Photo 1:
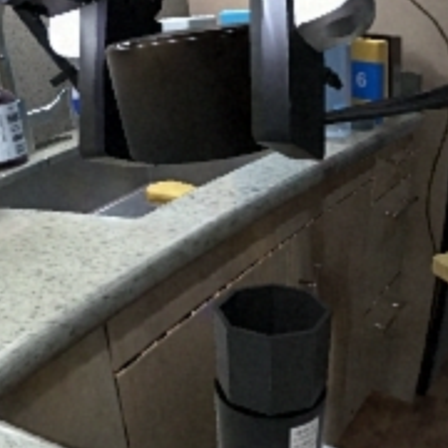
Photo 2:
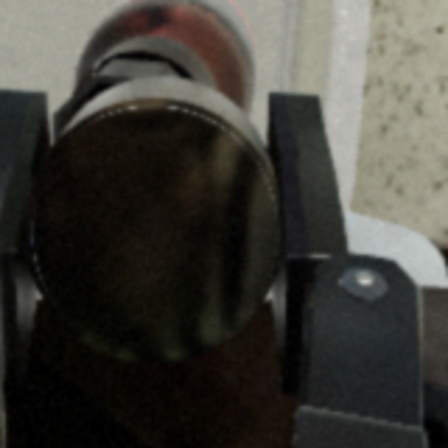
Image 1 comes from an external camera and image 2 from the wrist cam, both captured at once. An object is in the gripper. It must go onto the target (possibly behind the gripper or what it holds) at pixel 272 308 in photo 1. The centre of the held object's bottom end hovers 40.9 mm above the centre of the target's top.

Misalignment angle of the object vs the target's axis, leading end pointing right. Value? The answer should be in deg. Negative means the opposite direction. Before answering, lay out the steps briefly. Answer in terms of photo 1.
Leading end at x=210, y=143
20 mm back along its center line: x=192, y=55
If it were straight, that would be at x=201, y=54
The difference has a component of 9.2 px left
At about 5.03 px/mm, that's 9.2 / 5.03 = 1.8 mm
Its back end leans asin(1.8 / 20) = 5° that way, so its leading end points right
Answer: 5
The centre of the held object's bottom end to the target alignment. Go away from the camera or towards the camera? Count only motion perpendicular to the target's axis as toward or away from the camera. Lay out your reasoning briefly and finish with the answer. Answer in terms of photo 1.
Photo 1: leading end at x=210, y=143, target at x=272, y=308
Photo 2: leading end at x=160, y=190, target at x=122, y=148
Let g be the gap along the axis, d the offset away from photo 1's camera, and s the offset to the right in photo 1
s ≈ -12.0 mm
In photo 1 it looks 36.7 mm out along the axis: 0.88 g + 0.48 d + 0.02 s = 36.7
In photo 2 it looks 8.2 mm across the axis (right is positive): 0.84 d - 0.54 s = 8.2
Solving: g = 40.9 mm, d = 2.0 mm
Answer: Towards
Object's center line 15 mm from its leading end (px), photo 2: x=157, y=214
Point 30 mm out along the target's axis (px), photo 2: x=95, y=189
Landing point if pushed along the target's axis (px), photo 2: x=184, y=134
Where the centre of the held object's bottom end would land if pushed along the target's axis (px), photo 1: x=222, y=304
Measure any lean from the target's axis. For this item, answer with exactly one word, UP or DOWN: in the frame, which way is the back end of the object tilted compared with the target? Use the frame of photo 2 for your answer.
UP
